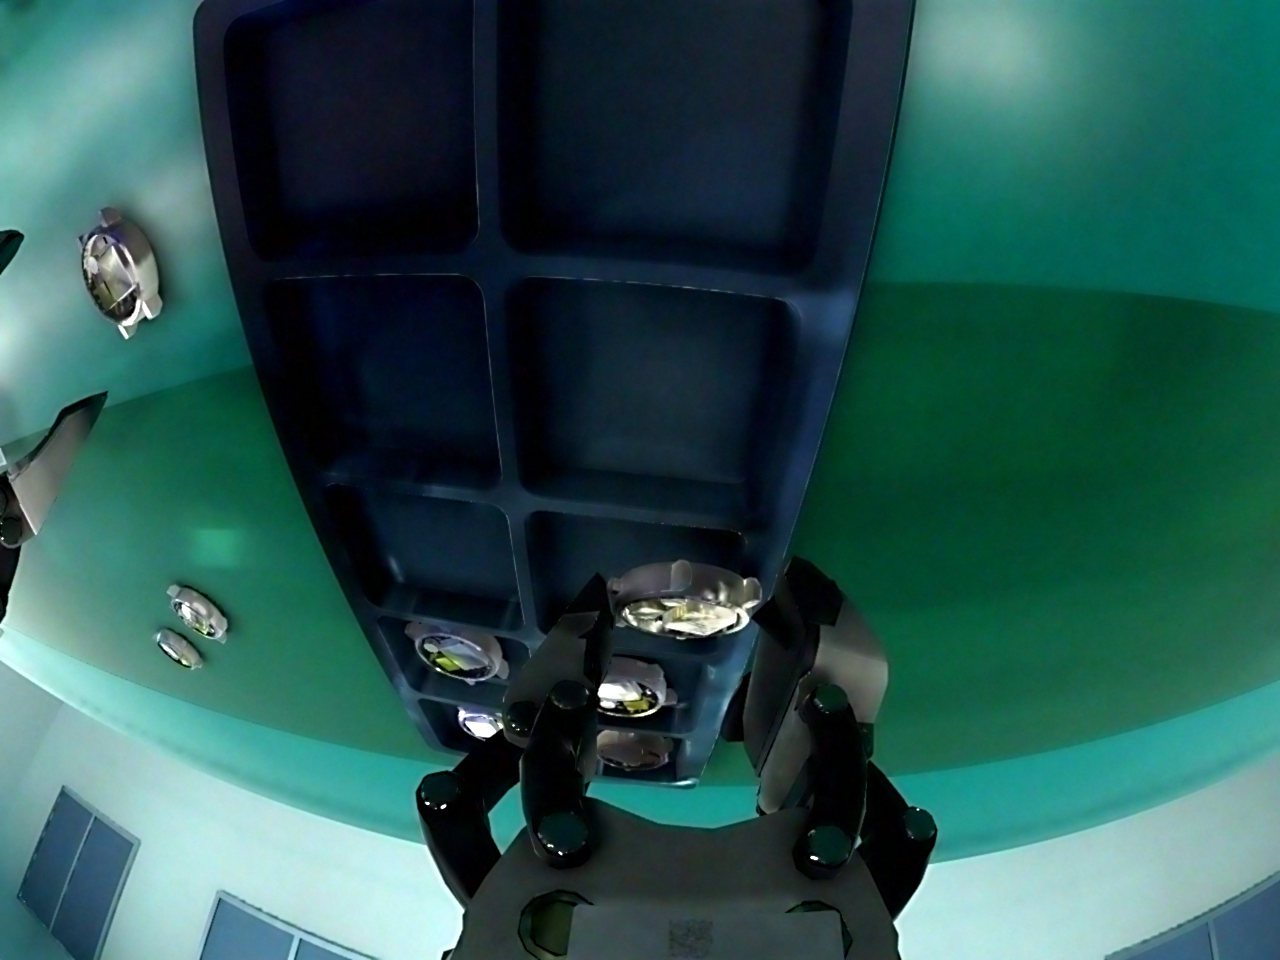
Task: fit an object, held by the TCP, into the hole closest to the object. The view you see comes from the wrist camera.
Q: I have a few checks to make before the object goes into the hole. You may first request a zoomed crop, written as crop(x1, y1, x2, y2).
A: crop(410, 260, 980, 830)
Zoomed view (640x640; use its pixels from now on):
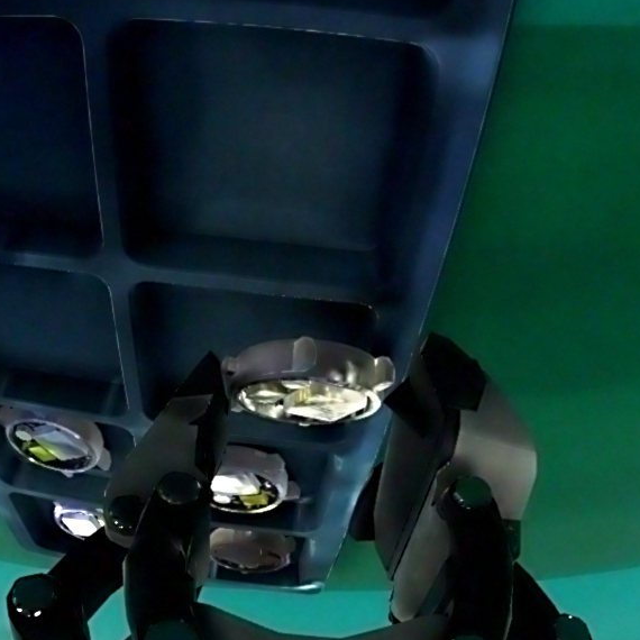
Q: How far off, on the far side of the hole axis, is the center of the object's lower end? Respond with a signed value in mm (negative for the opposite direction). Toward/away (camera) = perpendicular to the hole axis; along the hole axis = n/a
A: -17.8
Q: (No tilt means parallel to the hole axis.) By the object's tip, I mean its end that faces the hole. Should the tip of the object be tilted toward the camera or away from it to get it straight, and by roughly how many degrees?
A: Away from the camera, 18°
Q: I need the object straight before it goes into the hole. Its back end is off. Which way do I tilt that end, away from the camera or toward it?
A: Toward the camera.
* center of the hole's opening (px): (248, 373)
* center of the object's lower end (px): (308, 365)
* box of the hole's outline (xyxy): [127, 279, 383, 445]
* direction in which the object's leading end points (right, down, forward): [0.09, -0.85, 0.53]
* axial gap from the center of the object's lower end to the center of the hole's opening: 9.8 mm
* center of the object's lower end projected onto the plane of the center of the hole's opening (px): (309, 336)
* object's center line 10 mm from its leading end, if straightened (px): (306, 397)
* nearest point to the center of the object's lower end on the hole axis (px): (244, 401)
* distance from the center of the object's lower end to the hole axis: 23.3 mm
